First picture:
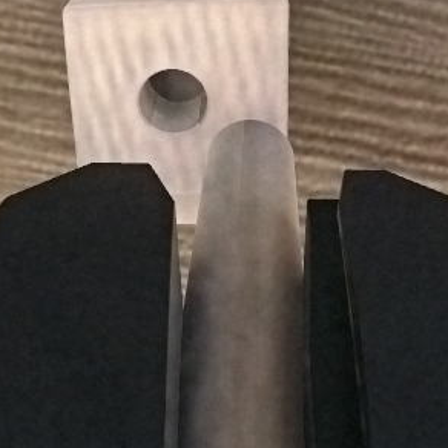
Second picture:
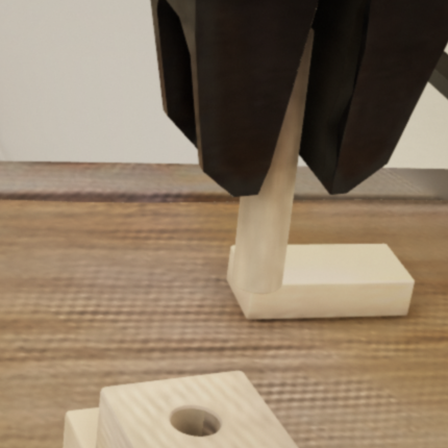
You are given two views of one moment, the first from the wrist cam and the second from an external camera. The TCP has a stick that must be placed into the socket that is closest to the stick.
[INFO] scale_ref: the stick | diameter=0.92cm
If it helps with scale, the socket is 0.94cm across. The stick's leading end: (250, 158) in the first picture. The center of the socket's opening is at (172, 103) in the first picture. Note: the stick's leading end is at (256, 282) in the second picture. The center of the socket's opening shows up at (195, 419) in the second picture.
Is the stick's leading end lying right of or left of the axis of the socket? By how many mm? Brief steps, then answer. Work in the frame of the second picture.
Leading end at (256, 282), socket at (195, 419)
Gap along the axis ≈ 26.2 mm
Pushed straight in, it lands at (239, 401)
Its miss has a component of 40.5 px right
Scale that way ≈ 5.29 px/mm
Offset = 40.5 / 5.29 = 7.7 mm
So: 7.7 mm right
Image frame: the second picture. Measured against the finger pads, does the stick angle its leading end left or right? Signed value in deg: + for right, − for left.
0
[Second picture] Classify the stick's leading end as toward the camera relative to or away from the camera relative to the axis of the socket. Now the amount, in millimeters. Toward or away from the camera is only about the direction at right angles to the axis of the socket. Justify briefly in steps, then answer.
The second picture: leading end at (256, 282), socket at (195, 419)
The first picture: leading end at (250, 158), socket at (172, 103)
Let g be the gap along the axis, d the offset away from the second picture's camera, and s the offset to the right in the second picture
s ≈ 7.7 mm
In the second picture it looks 26.1 mm out along the axis: 0.82 g + 0.57 d - 0.01 s = 26.1
In the first picture it looks 3.9 mm out along the axis: 0.37 g - 0.91 d + 0.21 s = 3.9
Solving: g = 26.2 mm, d = 8.2 mm
So: 8.2 mm away
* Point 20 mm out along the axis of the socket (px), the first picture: (159, 166)
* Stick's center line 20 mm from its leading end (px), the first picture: (246, 258)
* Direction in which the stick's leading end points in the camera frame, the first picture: [-0.02, -0.44, 0.90]
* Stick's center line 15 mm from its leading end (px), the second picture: (265, 208)
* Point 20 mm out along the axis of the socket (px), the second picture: (207, 328)
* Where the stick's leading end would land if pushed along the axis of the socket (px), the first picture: (248, 76)
